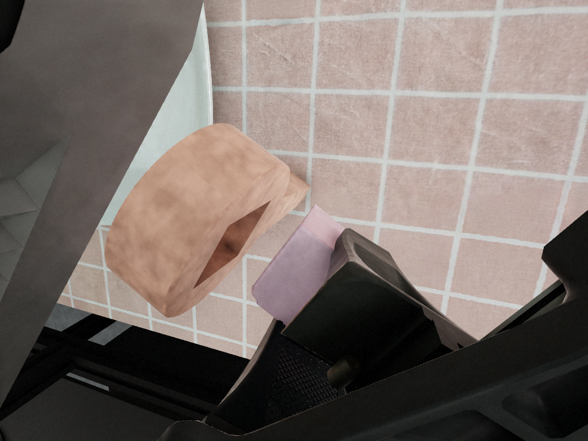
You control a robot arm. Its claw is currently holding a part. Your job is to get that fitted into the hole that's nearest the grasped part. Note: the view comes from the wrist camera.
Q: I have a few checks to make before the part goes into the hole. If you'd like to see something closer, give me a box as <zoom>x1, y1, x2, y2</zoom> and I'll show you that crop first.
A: <zoom>110, 70, 380, 340</zoom>
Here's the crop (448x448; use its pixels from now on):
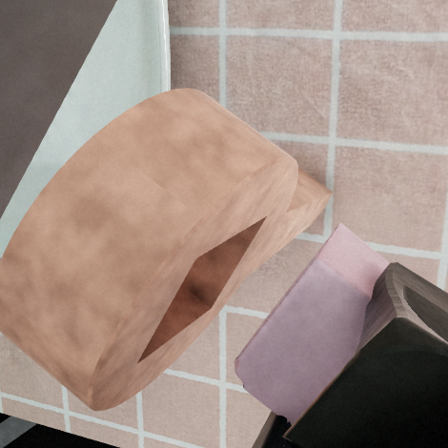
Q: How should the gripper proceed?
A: Swing the part's rear end 7° to the near side, pivoting on its leading end. Twist it 10° counterclockwise, as seen from its rear end. Shift the part 1.14 cm toward the bottom of the picture and 1.69 cm to the far side. Then slide it straight in.
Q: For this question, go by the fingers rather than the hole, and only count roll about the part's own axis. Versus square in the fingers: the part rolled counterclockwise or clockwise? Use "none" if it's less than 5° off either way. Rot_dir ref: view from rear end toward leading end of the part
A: Clockwise
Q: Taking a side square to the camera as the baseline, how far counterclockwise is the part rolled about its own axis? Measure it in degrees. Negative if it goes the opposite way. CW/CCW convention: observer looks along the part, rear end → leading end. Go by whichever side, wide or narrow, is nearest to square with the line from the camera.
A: 20
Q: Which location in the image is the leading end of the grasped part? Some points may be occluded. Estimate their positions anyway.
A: (286, 292)
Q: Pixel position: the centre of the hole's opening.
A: (205, 286)
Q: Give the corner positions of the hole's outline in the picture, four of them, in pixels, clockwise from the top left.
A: (198, 254), (267, 216), (210, 310), (136, 364)
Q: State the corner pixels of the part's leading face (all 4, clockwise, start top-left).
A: (340, 222), (320, 250), (224, 374), (262, 322)
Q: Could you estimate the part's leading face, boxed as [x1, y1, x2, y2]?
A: [224, 222, 340, 374]
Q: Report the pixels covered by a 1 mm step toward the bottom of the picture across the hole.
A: 3.8
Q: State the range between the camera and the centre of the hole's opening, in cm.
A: 16.8 cm
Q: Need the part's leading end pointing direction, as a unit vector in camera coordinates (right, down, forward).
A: [-0.79, -0.61, 0.01]
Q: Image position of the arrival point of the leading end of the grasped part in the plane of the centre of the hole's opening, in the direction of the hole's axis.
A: (221, 241)
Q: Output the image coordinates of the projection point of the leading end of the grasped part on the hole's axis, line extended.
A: (264, 332)
